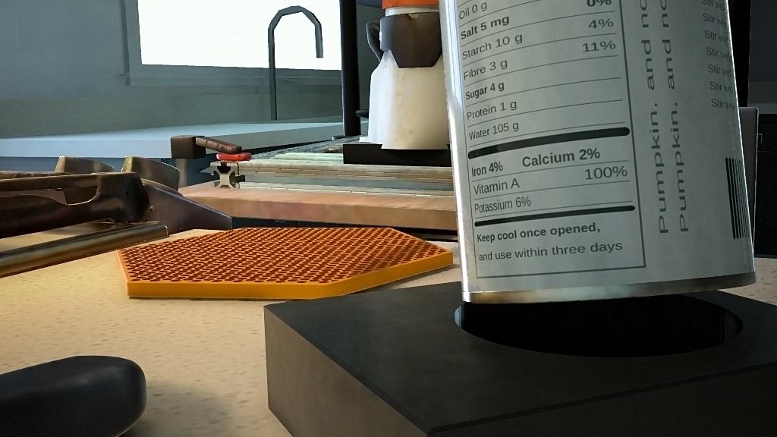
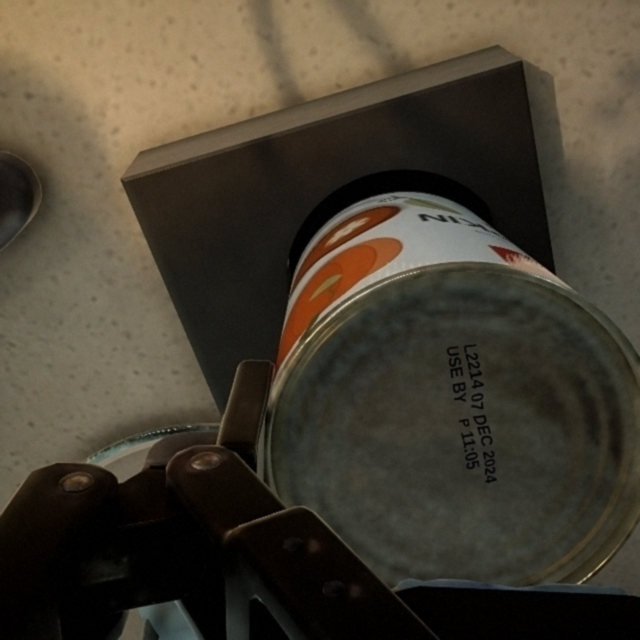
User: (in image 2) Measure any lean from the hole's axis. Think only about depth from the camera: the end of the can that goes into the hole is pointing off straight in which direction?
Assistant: Away from the camera

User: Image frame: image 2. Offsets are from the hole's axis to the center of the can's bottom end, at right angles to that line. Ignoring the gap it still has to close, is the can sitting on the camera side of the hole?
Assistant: No

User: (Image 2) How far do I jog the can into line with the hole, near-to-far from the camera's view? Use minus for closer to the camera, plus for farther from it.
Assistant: -5.6 mm
